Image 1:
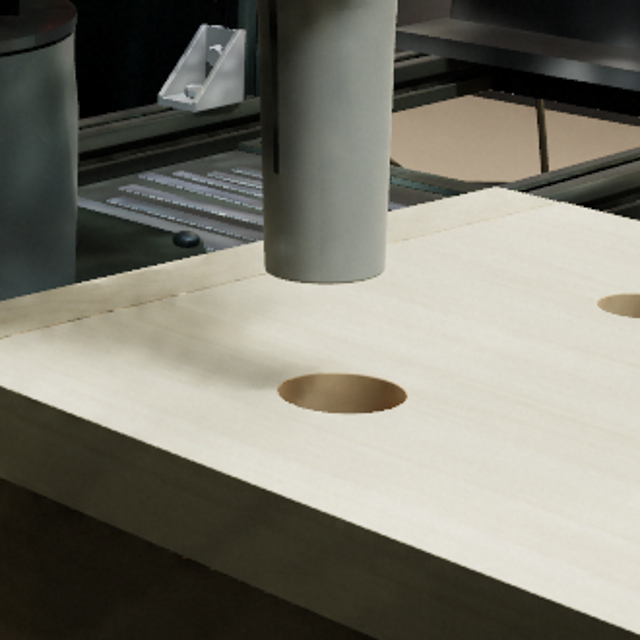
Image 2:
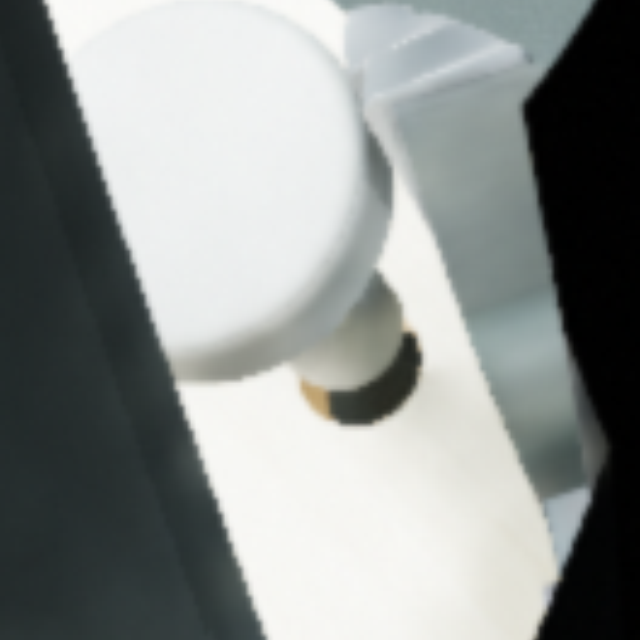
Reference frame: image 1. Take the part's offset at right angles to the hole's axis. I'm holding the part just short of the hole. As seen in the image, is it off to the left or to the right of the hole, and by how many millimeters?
To the left, 2.7 mm
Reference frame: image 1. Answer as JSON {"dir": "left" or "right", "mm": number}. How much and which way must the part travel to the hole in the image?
{"dir": "right", "mm": 2.7}
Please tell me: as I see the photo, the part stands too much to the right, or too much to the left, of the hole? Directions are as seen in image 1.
Too much to the left
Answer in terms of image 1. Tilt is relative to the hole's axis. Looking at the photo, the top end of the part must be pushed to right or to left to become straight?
right
